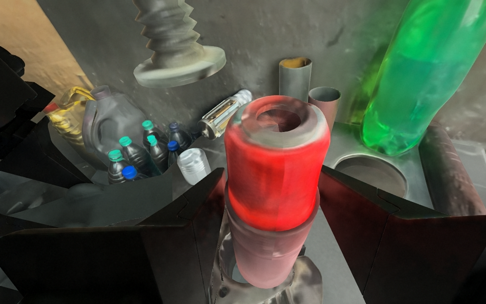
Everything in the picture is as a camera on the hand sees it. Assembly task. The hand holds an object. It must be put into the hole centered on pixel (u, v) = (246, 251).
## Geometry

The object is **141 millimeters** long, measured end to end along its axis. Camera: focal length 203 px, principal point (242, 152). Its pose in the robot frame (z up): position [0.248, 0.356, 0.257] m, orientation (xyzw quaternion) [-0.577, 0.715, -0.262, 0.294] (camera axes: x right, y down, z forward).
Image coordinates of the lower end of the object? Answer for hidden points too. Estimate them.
(263, 255)
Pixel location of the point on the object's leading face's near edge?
(271, 288)
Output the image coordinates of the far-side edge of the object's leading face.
(257, 229)
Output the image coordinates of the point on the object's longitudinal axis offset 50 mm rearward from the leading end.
(266, 229)
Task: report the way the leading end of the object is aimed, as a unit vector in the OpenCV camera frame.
[0.03, 0.71, 0.71]
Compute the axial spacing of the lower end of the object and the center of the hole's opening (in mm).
4.2 mm
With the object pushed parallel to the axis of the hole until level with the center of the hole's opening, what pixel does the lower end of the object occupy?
(264, 257)
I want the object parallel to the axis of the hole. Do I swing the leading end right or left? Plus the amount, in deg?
right, 5°
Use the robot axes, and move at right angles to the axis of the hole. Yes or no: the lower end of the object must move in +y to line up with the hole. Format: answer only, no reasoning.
yes
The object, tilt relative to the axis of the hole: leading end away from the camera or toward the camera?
away
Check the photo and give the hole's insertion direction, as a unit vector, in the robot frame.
[0.00, 0.00, -1.00]
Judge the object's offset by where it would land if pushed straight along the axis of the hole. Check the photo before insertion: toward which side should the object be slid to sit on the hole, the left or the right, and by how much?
The left, 13.6 mm
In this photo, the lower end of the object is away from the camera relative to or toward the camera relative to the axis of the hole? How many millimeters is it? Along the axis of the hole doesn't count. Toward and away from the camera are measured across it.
toward, 8.1 mm
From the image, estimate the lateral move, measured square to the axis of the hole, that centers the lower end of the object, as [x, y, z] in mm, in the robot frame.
[8.0, 13.6, 0.0]
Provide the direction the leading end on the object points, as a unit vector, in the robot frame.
[0.03, 0.08, -1.00]
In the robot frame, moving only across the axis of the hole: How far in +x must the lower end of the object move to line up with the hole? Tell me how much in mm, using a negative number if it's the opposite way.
+8.0
